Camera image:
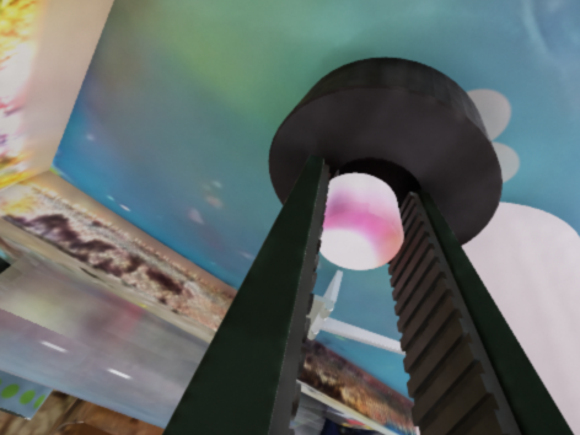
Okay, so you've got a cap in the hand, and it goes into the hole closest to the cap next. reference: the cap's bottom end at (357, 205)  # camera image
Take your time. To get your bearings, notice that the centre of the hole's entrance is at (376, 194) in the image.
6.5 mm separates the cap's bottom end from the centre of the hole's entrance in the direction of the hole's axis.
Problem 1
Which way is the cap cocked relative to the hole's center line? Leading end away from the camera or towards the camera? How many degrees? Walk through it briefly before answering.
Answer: If it were straight, the cap would be seen about 48° from end-on
It's seen about 41° from end-on
Its tail end leans 48 - 41 = 7° towards the camera, so its leading end points away from the camera
=> away, 7 degrees
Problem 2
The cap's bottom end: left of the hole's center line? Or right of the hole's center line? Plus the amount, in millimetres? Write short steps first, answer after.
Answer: Leading end at (357, 205), hole at (376, 194)
Gap along the axis ≈ 6.5 mm
Pushed straight in, it lands at (361, 192)
Its miss has a component of 15.4 px left
Scale that way ≈ 2.78 px/mm
Offset = 15.4 / 2.78 = 5.5 mm
=> left, 5.5 mm
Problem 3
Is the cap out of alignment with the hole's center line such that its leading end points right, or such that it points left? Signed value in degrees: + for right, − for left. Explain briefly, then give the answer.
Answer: Leading end at (357, 205)
10 mm back along its center line: (357, 227)
If it were straight, that would be at (351, 229)
The difference has a component of 5.3 px right
At about 3.24 px/mm, that's 5.3 / 3.24 = 1.6 mm
Its tail end leans asin(1.6 / 10) = 9° that way, so its leading end points left
=> -9
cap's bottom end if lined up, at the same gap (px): (374, 208)
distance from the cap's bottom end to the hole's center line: 5.6 mm
